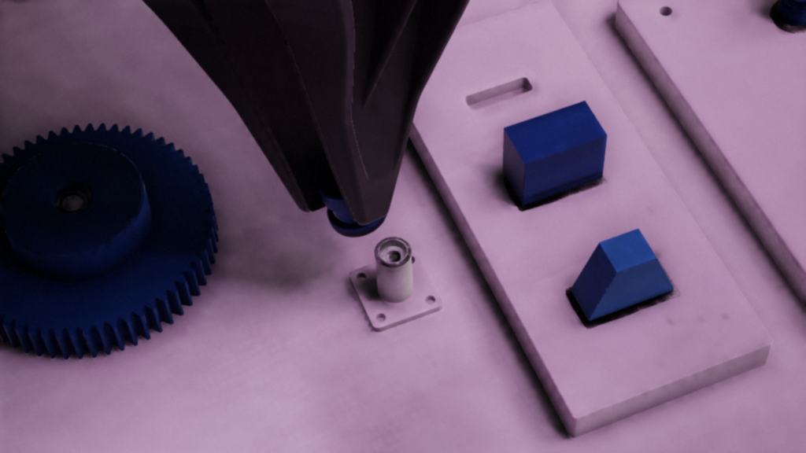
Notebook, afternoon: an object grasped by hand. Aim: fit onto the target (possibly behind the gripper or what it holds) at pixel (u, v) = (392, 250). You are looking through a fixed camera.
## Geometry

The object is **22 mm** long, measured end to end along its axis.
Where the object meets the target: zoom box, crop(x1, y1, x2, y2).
crop(280, 120, 470, 310)
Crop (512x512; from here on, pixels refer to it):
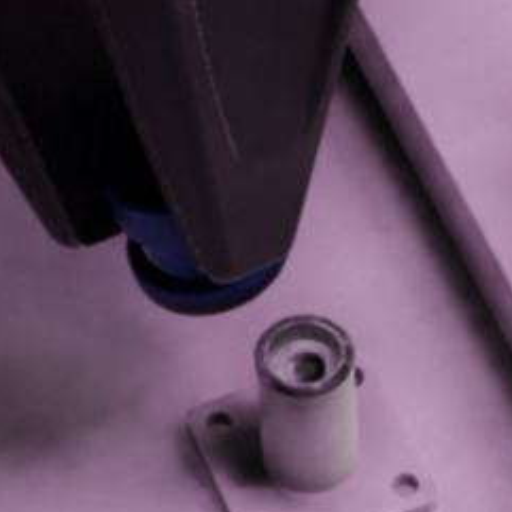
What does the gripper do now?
Swing the object's upper end 11 degrees right, pivoting on its lower end. Move the object 6.9 mm right and 8.2 mm to the near side. Then push it straight on.
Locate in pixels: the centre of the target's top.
(304, 352)
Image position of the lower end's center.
(213, 252)
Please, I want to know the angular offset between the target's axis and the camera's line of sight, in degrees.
35 degrees
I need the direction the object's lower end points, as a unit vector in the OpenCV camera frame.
[0.22, 0.57, 0.79]
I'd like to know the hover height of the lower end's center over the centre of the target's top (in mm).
4.2 mm
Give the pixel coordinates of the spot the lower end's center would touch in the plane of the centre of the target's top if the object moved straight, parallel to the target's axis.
(215, 281)
